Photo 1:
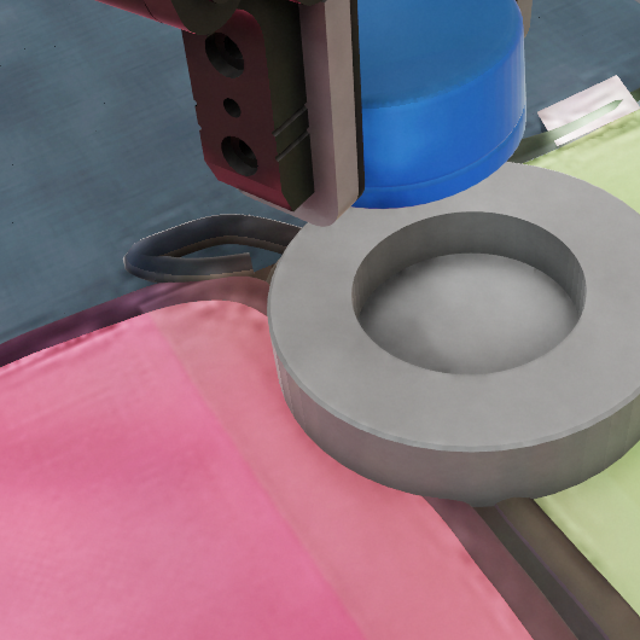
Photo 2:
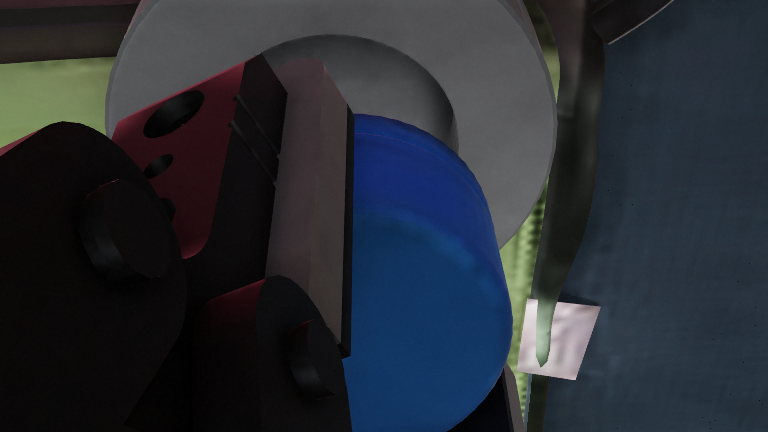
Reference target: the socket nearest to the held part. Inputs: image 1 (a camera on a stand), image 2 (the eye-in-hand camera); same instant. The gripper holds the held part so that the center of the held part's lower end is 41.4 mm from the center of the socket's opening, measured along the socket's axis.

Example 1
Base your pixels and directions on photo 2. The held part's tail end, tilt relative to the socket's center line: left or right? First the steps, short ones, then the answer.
Leading end at [333, 246]
10 mm back along its center line: [336, 299]
If it were straight, that would be at [331, 300]
The difference has a component of 4.6 px right
At about 8.52 px/mm, that's 4.6 / 8.52 = 0.5 mm
Its tail end leans asin(0.5 / 10) = 3° that way, so its leading end points left
=> right
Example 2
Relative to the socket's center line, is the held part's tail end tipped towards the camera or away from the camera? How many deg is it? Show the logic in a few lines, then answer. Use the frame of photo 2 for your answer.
Leading end at [333, 246]
10 mm back along its center line: [336, 299]
If it were straight, that would be at [331, 300]
The difference has a component of 0.8 px towards the camera
At about 6.28 px/mm, that's 0.8 / 6.28 = 0.1 mm
Its tail end leans asin(0.1 / 10) = 1° that way, so its leading end points away from the camera
=> towards, 1°
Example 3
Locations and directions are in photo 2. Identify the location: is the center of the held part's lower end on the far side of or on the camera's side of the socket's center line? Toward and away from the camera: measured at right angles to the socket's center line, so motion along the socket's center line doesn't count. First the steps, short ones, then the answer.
Photo 2: leading end at [333, 246], socket at [333, 150]
Photo 1: leading end at [395, 133], socket at [466, 288]
Let g be the gap along the axis, d the offset away from photo 2's camera, and s the offset to the right in photo 2
s ≈ 0.5 mm
In photo 2 it looks 12.1 mm out along the axis: 0.55 g + 0.84 d = 12.1
In photo 1 it looks -11.4 mm across the axis (right is positive): 0.88 d - 0.48 s = -11.4
Solving: g = 41.4 mm, d = -12.7 mm
=> camera's side
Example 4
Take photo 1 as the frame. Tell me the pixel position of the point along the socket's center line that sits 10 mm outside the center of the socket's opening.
[466, 249]
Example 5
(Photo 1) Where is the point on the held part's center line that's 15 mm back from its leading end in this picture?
[387, 51]
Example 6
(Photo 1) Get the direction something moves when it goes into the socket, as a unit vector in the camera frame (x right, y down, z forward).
[0.19, 0.63, 0.75]
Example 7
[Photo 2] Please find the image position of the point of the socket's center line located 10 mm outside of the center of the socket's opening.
[331, 184]
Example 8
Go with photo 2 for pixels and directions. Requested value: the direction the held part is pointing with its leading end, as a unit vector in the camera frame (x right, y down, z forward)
[-0.08, -0.60, 0.80]
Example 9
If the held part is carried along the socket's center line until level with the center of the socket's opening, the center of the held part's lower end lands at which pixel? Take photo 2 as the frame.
[338, 84]
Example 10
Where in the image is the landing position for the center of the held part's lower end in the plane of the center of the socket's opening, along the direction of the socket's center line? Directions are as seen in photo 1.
[404, 310]
